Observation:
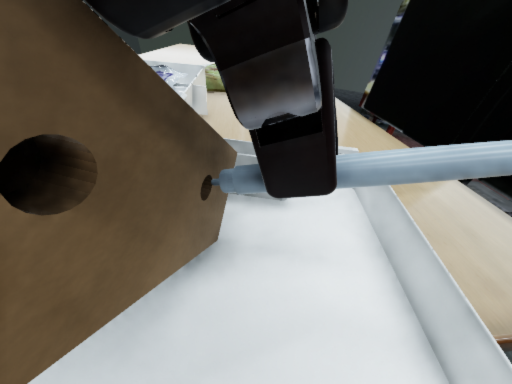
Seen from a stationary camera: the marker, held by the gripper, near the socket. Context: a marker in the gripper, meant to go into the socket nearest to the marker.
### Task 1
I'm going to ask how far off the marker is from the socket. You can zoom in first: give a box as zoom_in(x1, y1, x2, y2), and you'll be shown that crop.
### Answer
zoom_in(190, 140, 290, 240)
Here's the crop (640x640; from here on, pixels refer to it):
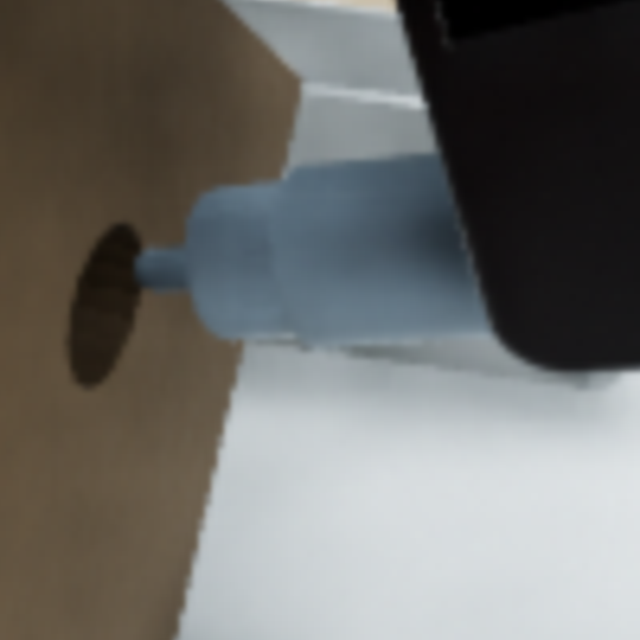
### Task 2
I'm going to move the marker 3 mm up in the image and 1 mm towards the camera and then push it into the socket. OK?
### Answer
No. That move goes the wrong way. Tilt the marker's back end 15° down in the image and 15° away from the camera, pivoting on its leading end. Shift the marker 3 mm down in the image and 1 mm towards the camera. Then slide it straight in.
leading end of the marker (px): (137, 271)
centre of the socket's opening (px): (107, 305)
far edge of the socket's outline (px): (137, 311)
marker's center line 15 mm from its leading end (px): (346, 255)
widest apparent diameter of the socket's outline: 171 px
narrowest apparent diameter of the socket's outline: 65 px
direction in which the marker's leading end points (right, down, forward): [-0.93, 0.05, 0.36]
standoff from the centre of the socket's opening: 1 mm
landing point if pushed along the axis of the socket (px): (120, 268)
